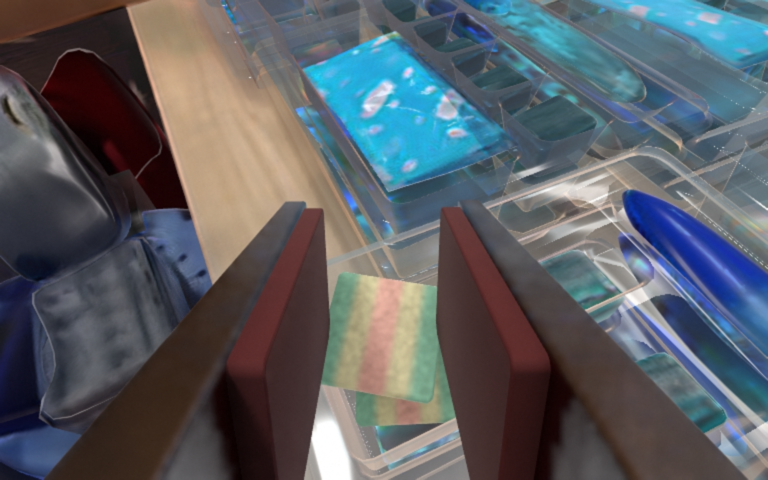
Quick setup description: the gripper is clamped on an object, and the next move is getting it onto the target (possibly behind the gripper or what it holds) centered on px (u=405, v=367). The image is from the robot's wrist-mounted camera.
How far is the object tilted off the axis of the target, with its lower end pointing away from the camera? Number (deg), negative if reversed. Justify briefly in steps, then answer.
Lower end at (382, 336)
10 mm back along its center line: (382, 311)
If it were straight, that would be at (377, 308)
The difference has a component of 3.9 px towards the camera
At about 5.29 px/mm, that's 3.9 / 5.29 = 0.7 mm
Its back end leans asin(0.7 / 10) = 4° that way, so its lower end points away from the camera
So: 4

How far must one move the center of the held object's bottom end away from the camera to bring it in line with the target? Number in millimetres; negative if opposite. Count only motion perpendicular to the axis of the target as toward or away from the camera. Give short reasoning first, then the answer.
Lower end at (382, 336), target at (405, 367)
Gap along the axis ≈ 14.2 mm
Pushed straight on, it lands at (386, 367)
Its miss has a component of 2.1 px away from the camera
Scale that way ≈ 4.61 px/mm
Offset = 2.1 / 4.61 = 0.5 mm
So: -0.5

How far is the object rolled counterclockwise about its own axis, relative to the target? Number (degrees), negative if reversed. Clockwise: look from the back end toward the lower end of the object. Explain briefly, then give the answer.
Across its lower end, its midline runs from (327, 326) to (438, 345)
Matched to the target, that would run from (325, 337) to (438, 334)
So it's rolled about 12° clockwise
So: -12

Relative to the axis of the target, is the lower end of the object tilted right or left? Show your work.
Lower end at (382, 336)
10 mm back along its center line: (382, 311)
If it were straight, that would be at (377, 308)
The difference has a component of 4.3 px right
At about 6.05 px/mm, that's 4.3 / 6.05 = 0.7 mm
Its back end leans asin(0.7 / 10) = 4° that way, so its lower end points left
So: left

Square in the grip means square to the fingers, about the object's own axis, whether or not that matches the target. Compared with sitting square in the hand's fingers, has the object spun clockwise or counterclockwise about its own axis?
clockwise
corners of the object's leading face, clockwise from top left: (340, 277), (444, 293), (431, 405), (311, 383)
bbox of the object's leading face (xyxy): [311, 277, 444, 405]
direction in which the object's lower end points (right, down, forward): [-0.01, 0.58, 0.82]
